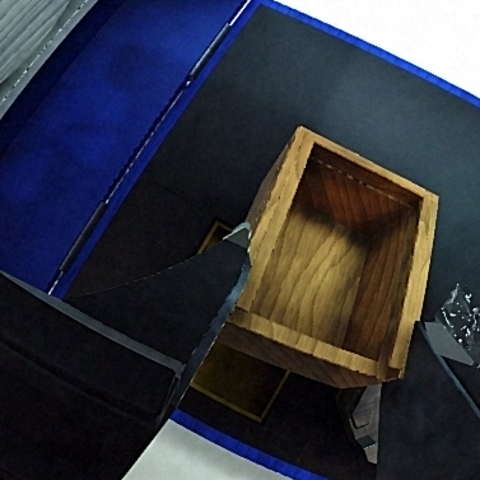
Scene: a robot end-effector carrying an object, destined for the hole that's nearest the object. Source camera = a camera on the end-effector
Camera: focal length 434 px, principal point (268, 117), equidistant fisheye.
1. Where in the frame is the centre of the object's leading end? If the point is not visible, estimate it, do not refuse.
(299, 282)
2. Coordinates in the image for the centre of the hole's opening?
(237, 322)
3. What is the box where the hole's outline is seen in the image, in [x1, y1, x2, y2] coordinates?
[132, 216, 341, 427]
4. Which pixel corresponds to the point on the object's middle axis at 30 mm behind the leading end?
(344, 251)
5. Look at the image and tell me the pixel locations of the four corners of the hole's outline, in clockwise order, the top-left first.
(215, 216), (341, 281), (261, 427), (132, 355)
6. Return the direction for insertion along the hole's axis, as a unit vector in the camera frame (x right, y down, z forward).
[-0.04, 0.44, 0.90]
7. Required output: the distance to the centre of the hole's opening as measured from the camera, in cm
15.0 cm
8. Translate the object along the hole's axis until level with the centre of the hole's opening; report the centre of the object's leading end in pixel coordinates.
(294, 285)
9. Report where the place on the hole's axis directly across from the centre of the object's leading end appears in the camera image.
(235, 323)
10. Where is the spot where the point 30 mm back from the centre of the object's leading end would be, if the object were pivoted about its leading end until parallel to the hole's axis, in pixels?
(312, 273)
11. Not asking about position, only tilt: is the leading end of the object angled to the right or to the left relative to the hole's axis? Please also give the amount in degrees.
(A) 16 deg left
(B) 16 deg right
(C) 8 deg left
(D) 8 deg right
A
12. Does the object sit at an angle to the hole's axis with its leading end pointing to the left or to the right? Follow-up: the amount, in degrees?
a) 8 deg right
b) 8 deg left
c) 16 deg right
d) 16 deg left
d
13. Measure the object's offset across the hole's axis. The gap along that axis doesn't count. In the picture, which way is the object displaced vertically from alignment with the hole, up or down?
Up
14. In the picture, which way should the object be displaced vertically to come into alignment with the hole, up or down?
Down
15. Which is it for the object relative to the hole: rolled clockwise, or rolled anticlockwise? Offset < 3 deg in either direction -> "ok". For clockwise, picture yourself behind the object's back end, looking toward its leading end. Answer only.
anticlockwise
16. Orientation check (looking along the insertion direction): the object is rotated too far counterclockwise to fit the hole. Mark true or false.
True
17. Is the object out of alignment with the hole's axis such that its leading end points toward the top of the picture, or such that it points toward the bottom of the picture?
down
